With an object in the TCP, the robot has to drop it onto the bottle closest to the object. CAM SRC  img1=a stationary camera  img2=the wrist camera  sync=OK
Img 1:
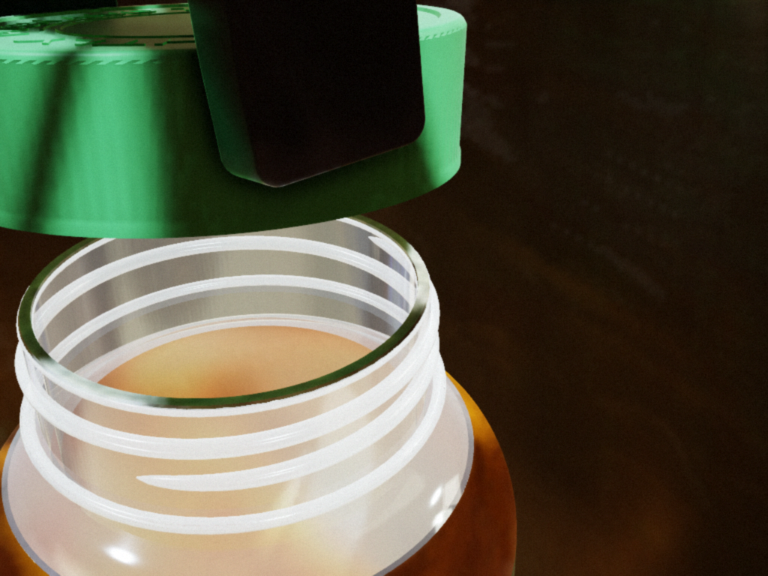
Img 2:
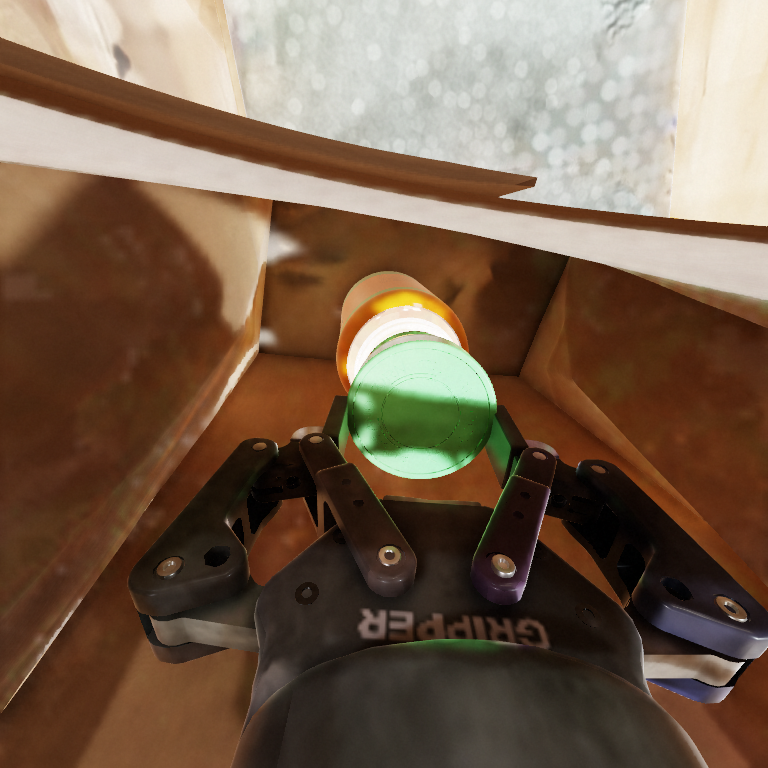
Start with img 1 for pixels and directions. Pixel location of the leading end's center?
[213, 163]
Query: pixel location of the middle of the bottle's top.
[230, 281]
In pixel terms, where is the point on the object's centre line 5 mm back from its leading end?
[210, 127]
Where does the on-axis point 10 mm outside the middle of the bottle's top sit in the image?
[223, 220]
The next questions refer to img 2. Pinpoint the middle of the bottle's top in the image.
[412, 383]
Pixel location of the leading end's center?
[418, 400]
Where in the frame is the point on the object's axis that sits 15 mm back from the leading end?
[420, 411]
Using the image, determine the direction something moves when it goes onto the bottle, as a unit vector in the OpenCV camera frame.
[-0.07, -0.41, 0.91]
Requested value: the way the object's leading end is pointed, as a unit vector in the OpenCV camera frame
[0.04, -0.32, 0.95]
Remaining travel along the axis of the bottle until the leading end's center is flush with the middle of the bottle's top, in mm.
19.1 mm
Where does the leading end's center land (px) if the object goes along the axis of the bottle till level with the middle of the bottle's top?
[412, 385]
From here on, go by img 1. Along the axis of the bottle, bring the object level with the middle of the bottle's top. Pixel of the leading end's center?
[226, 283]
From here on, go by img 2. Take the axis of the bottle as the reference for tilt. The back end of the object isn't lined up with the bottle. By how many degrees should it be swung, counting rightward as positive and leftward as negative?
+4°
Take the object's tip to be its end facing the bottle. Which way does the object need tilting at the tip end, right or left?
Left
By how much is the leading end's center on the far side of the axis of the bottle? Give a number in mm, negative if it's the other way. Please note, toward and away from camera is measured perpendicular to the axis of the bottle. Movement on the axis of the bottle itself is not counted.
0.8
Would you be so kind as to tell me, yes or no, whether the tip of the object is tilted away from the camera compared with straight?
Yes
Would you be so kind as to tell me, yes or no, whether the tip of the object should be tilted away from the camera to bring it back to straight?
No
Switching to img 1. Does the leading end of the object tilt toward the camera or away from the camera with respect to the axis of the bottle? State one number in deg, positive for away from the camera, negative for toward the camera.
-8
